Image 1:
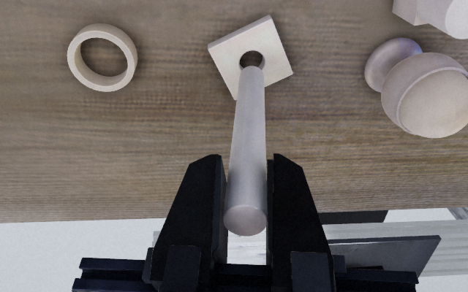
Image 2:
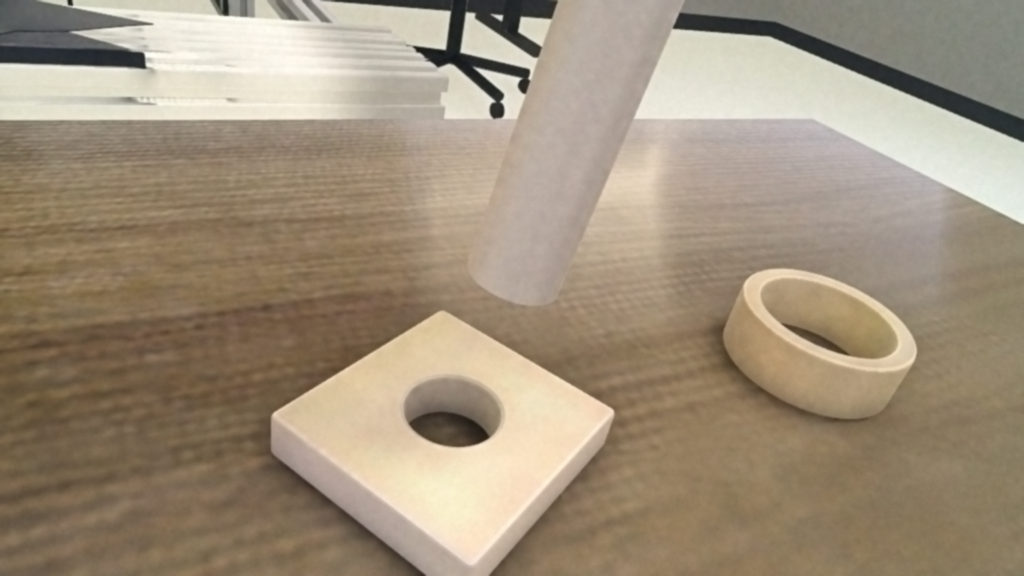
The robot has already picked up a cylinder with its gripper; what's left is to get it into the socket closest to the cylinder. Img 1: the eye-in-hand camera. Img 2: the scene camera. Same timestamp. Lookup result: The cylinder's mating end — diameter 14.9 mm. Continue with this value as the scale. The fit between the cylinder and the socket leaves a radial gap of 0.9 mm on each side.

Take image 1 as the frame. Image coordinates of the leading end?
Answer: (251, 77)
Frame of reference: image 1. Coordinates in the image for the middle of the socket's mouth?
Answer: (252, 63)
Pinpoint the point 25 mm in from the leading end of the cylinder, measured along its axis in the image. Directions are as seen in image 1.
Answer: (250, 96)
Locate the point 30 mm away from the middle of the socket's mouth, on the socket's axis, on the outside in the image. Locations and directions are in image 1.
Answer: (258, 82)
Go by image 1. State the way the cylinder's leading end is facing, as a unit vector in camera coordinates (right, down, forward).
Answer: [0.07, -0.57, 0.82]
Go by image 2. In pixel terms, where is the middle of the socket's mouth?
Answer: (453, 409)
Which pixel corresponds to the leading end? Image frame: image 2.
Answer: (512, 279)
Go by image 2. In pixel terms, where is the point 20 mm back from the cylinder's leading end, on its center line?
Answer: (558, 161)
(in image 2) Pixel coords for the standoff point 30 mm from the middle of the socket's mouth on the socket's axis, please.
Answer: (479, 266)
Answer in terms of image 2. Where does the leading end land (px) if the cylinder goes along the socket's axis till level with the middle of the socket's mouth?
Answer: (482, 415)
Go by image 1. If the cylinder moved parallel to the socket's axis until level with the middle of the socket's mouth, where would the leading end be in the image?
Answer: (246, 58)
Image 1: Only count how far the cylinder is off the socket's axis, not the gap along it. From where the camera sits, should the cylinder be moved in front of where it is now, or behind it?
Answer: behind
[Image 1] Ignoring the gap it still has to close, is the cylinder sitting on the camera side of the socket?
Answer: Yes
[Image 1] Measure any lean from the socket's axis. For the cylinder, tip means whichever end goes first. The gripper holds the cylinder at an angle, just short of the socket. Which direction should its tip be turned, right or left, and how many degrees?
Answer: Left, 8.7 degrees
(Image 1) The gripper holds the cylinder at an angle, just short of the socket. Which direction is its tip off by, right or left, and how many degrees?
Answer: Right, 8.7 degrees
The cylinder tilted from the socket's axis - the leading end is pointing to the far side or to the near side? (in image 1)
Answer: Far side
